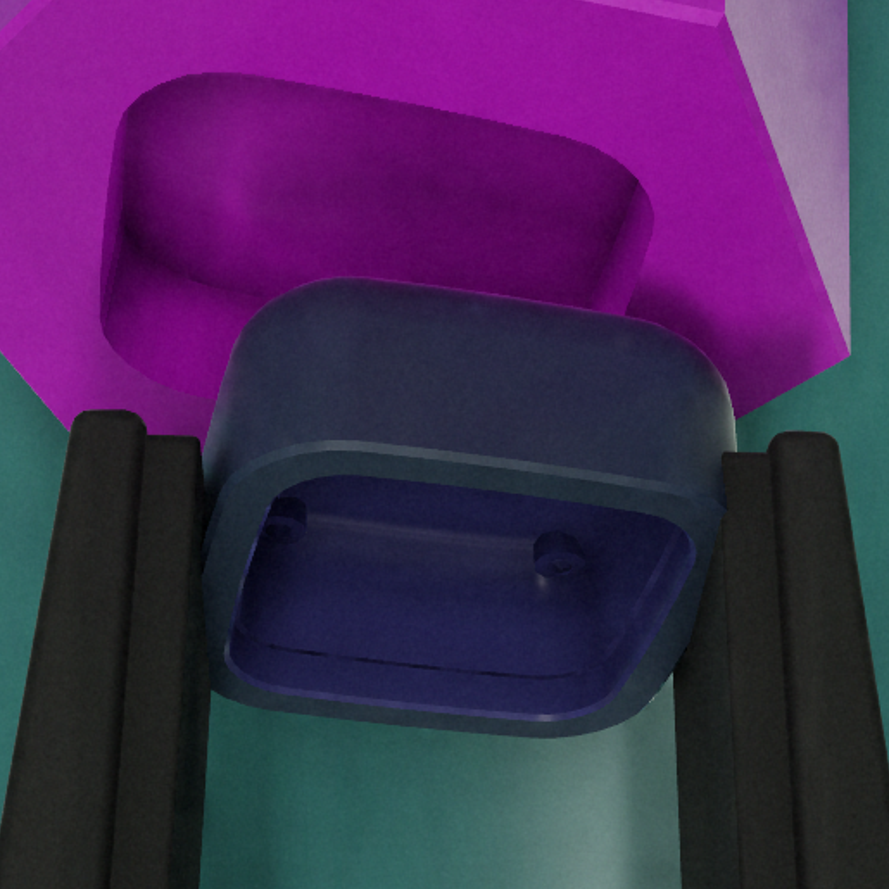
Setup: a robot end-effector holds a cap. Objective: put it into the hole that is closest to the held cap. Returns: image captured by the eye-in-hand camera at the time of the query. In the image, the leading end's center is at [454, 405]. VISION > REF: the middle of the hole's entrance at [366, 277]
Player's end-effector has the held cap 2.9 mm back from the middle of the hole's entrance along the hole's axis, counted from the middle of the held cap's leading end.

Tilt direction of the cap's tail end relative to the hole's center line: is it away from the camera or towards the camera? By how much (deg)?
Towards, 1°
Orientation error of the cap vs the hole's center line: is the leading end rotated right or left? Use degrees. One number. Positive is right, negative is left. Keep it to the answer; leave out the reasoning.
-5
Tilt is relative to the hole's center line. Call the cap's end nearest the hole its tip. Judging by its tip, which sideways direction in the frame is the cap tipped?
Left
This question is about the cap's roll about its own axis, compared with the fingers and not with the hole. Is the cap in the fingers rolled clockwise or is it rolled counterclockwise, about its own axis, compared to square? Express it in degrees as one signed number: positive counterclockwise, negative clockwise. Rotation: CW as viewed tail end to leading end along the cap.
-10
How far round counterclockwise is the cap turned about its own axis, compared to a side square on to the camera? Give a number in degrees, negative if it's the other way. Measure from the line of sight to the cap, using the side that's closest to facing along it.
-12
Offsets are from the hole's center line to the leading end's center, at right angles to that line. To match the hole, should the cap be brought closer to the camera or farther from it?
Closer
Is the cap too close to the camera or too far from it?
Too far
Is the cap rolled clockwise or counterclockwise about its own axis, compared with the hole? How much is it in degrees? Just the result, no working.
Clockwise, 3°
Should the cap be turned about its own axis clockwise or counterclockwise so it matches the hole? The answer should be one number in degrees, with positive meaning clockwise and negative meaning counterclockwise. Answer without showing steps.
-3
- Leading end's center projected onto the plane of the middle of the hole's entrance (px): [457, 369]
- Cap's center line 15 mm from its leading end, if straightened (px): [433, 605]
